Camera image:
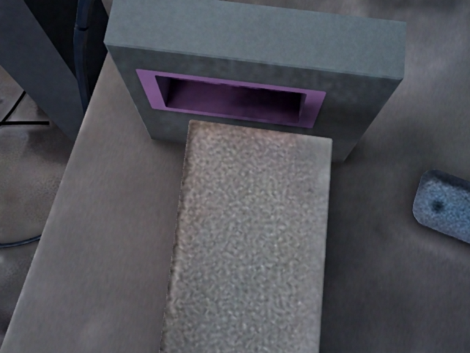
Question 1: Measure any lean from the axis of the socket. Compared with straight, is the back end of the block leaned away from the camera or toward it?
Away from the camera
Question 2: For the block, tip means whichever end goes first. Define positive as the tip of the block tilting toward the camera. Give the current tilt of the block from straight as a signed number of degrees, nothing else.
3
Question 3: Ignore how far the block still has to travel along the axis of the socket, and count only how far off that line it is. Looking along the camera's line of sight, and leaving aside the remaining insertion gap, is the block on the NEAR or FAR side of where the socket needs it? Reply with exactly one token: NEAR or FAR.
NEAR
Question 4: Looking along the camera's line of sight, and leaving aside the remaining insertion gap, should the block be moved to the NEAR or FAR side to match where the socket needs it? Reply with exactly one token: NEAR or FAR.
FAR
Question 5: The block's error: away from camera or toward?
Toward the camera.
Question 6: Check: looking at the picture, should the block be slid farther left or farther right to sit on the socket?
Farther left
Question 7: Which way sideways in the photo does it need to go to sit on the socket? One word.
left
